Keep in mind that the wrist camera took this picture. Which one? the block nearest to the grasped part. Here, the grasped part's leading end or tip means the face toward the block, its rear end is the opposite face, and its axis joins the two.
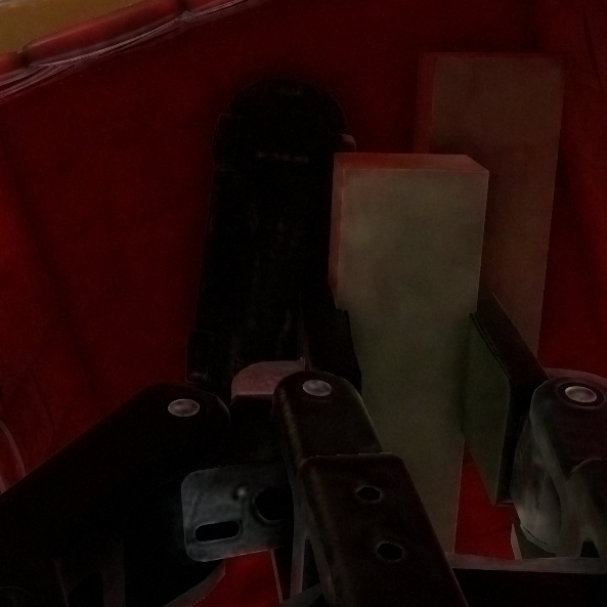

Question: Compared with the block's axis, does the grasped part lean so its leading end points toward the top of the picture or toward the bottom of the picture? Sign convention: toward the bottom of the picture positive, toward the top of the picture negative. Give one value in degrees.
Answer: 0
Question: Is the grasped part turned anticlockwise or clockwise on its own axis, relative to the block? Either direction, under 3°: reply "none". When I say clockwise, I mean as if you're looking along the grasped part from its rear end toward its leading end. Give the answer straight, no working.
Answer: none
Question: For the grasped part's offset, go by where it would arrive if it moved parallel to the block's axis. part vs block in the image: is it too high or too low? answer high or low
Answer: low
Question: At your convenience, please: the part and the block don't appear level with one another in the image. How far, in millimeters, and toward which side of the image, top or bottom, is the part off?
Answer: Toward the bottom, 16.9 mm
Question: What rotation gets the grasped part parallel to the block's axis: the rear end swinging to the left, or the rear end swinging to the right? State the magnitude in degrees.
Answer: 1° right
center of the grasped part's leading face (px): (387, 348)
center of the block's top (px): (485, 248)
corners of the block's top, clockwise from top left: (433, 54), (570, 55), (532, 422), (408, 421)
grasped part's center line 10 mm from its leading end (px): (396, 369)
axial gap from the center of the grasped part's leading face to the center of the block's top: 10.6 mm
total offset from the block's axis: 26.6 mm
